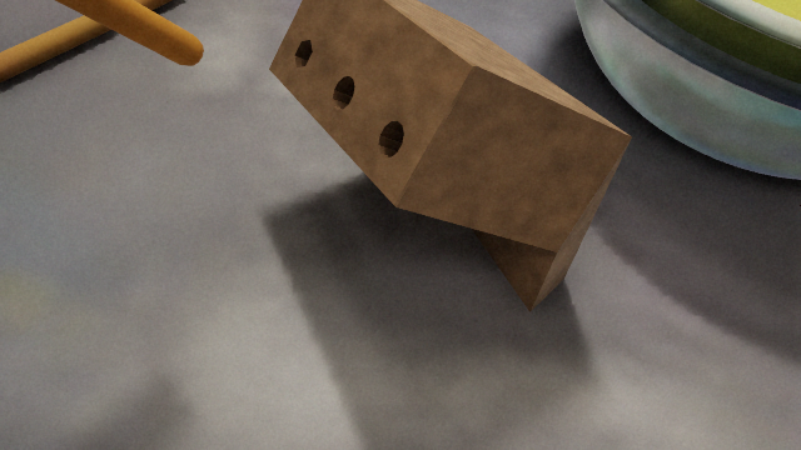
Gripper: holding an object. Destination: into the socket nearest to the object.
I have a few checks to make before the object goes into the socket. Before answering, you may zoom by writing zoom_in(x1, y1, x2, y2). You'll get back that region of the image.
zoom_in(0, 0, 380, 380)
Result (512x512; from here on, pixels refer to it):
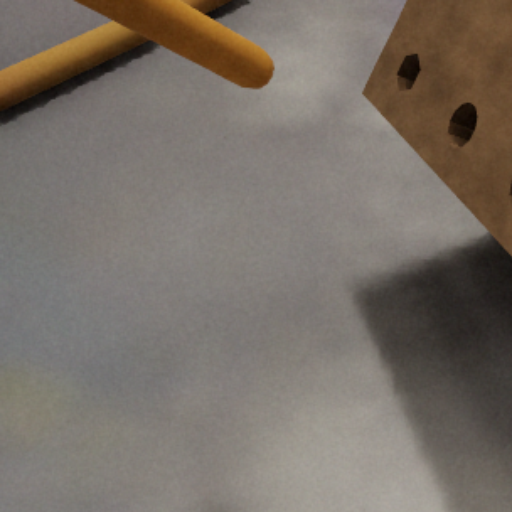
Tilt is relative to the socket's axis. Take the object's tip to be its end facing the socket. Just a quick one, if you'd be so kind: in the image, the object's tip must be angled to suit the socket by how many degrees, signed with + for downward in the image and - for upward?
-7°
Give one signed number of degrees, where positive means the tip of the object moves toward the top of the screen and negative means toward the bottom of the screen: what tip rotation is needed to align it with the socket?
7
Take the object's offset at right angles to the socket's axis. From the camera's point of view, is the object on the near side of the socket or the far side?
The far side.
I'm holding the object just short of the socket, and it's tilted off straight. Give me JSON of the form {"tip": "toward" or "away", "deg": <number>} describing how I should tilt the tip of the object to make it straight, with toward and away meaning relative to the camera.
{"tip": "toward", "deg": 15}
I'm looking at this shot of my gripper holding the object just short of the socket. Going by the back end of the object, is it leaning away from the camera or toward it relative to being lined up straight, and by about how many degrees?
Toward the camera, 15°
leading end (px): [261, 72]
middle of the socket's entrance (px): [462, 125]
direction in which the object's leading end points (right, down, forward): [0.51, 0.23, 0.83]
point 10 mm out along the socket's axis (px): [413, 107]
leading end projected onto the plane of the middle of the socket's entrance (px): [445, 139]
